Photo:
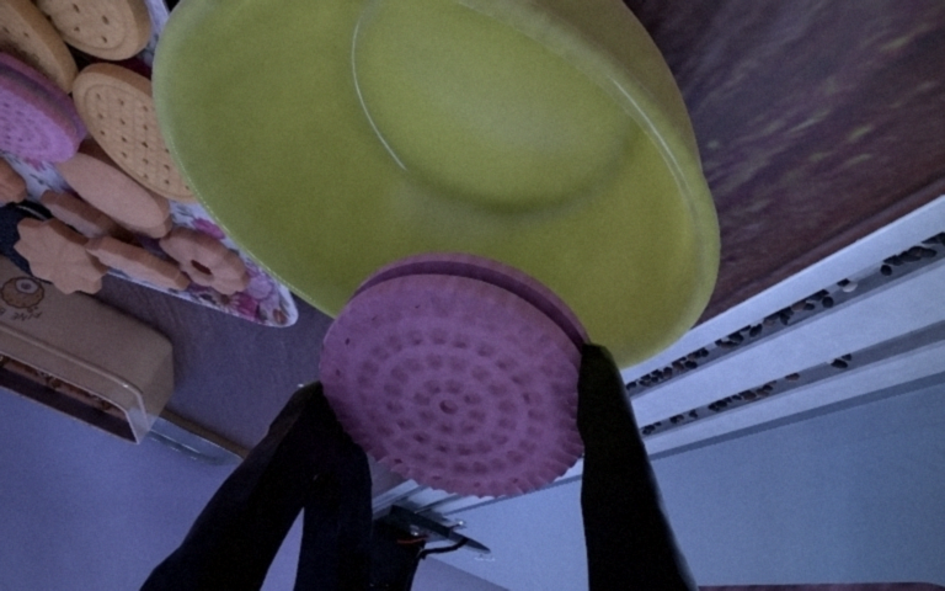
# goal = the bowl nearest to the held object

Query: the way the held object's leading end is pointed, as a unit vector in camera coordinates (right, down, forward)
[0.23, -0.55, 0.80]
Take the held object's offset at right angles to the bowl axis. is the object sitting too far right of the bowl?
yes
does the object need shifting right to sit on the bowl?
no
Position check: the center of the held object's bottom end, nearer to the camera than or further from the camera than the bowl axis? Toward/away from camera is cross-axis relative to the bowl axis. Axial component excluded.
Nearer
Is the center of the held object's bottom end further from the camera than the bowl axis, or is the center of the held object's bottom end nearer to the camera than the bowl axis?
Nearer
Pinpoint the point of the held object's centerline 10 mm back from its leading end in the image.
(451,400)
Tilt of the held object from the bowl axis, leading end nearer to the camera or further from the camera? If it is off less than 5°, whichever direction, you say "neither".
Further
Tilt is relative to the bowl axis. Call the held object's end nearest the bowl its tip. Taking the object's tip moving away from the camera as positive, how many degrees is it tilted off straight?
23°
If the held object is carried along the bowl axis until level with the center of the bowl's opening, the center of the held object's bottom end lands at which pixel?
(503,261)
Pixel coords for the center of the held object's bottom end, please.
(465,362)
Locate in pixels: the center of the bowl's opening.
(418,243)
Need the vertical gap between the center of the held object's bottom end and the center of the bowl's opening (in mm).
23.8 mm
